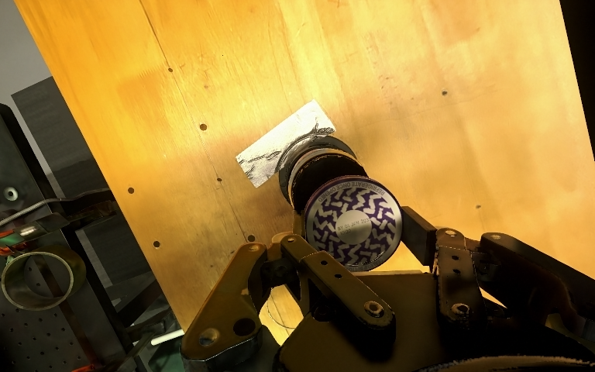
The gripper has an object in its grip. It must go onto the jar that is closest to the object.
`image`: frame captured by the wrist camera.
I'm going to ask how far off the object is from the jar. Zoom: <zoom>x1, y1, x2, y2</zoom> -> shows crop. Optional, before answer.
<zoom>250, 120, 440, 310</zoom>
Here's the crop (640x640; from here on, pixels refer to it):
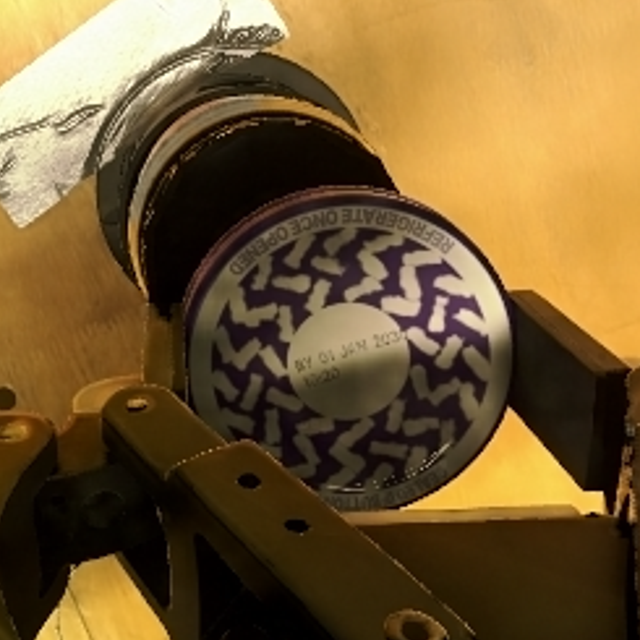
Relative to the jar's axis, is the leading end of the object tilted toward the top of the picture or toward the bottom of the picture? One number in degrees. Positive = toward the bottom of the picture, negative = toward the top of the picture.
-1.1
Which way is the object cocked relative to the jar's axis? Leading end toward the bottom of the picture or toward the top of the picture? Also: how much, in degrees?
Up, 1.1°
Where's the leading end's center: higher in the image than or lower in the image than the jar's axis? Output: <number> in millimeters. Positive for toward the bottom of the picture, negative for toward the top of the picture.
16
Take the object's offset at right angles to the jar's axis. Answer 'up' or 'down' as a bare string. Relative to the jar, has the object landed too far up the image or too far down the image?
down
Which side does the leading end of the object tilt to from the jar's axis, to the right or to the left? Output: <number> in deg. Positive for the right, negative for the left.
-0.3
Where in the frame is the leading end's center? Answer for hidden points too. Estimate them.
x=339, y=348
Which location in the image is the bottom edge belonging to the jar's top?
x=276, y=391
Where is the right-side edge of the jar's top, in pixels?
x=418, y=260
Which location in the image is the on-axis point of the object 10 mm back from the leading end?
x=350, y=364
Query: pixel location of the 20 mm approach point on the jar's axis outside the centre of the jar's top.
x=292, y=279
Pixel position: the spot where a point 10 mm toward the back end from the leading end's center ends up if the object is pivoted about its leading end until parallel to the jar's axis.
x=350, y=364
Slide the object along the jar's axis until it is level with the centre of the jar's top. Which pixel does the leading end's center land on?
x=327, y=328
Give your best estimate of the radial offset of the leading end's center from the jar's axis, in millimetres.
19 mm
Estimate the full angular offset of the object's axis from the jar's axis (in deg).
1.2°
